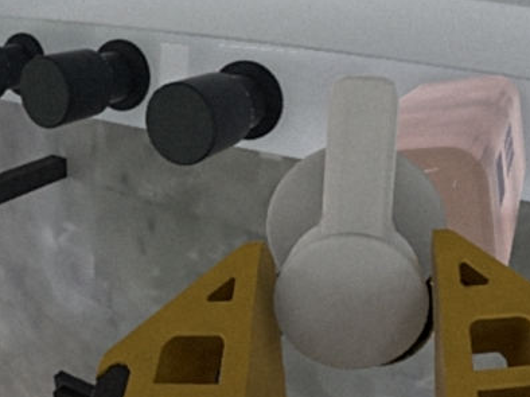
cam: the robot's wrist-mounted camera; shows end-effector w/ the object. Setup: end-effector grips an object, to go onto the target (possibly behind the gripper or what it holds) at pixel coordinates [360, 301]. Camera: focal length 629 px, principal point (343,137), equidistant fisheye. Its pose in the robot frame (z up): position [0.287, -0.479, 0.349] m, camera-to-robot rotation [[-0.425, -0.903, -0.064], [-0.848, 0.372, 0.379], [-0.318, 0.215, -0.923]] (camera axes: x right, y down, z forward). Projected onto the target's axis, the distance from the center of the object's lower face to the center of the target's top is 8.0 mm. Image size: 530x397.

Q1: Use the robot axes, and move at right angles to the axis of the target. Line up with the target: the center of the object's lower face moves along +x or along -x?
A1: -x
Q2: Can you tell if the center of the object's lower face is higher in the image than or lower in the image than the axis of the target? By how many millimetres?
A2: Higher, 23 mm
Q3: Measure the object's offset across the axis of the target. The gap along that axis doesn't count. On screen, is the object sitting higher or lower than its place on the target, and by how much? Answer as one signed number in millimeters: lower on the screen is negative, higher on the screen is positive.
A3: +23 mm
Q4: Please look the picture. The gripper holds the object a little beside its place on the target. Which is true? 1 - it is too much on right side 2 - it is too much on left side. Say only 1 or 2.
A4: 1
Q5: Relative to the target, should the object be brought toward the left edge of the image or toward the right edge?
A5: It should be brought toward the left edge.
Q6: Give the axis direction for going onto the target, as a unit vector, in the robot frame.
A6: [0.00, 0.00, -1.00]
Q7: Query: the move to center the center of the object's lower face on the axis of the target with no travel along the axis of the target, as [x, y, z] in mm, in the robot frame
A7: [-20.3, 11.6, 0.0]
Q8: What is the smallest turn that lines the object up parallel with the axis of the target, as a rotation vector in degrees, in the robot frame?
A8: [-14, 7, 0]
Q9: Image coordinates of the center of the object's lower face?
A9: (356,229)
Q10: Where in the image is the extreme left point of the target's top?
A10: (286,289)
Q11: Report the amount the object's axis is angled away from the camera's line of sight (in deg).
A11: 22°
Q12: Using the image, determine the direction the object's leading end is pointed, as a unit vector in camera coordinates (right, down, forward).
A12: [0.05, -0.23, 0.97]
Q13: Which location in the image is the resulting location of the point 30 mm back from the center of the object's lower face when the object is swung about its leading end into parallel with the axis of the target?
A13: (309,283)
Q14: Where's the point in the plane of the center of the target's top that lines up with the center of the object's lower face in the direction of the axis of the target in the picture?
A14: (366,217)
